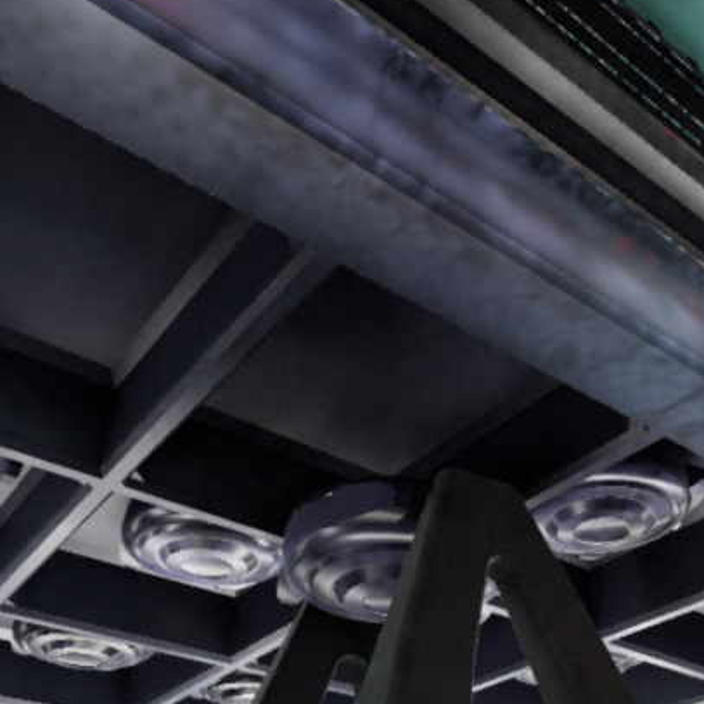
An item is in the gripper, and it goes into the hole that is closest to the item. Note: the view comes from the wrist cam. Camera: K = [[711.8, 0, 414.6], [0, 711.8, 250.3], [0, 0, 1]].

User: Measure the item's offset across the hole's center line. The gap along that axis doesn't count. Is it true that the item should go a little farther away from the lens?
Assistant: No
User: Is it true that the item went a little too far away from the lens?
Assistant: Yes
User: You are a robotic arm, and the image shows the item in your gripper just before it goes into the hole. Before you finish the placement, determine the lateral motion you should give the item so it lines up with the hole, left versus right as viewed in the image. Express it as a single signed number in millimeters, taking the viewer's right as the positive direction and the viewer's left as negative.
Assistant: -4.7 mm
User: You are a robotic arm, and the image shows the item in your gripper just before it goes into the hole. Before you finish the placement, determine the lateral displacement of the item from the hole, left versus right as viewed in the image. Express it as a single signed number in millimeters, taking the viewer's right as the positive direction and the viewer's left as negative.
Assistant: +4.7 mm
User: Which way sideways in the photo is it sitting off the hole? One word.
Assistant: right
